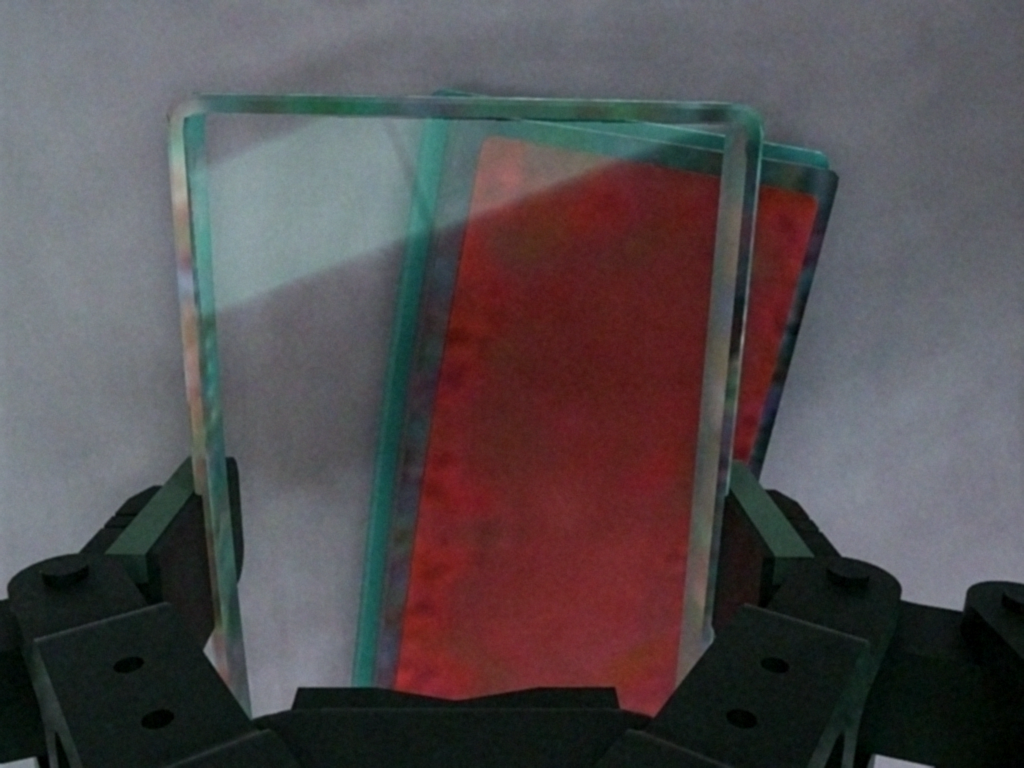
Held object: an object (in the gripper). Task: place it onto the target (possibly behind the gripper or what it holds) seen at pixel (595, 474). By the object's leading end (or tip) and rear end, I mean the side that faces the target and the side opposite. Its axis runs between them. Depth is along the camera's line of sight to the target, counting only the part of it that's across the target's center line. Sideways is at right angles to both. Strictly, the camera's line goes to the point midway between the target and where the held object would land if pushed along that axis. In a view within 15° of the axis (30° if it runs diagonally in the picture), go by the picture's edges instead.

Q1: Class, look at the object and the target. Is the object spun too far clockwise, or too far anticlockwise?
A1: anticlockwise

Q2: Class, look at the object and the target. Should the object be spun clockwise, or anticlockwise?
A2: clockwise

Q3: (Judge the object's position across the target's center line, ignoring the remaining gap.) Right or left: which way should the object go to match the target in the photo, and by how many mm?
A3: Right, 23.7 mm

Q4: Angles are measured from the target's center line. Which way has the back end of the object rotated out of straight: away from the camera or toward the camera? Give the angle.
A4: Toward the camera, 7°

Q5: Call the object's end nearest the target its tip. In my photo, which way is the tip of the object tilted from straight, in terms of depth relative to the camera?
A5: Away from the camera

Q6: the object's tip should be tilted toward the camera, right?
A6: yes

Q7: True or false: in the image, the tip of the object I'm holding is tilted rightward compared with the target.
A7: True

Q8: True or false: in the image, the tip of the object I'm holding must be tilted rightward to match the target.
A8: False

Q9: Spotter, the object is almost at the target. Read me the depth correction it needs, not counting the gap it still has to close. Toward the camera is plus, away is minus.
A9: -17.5 mm
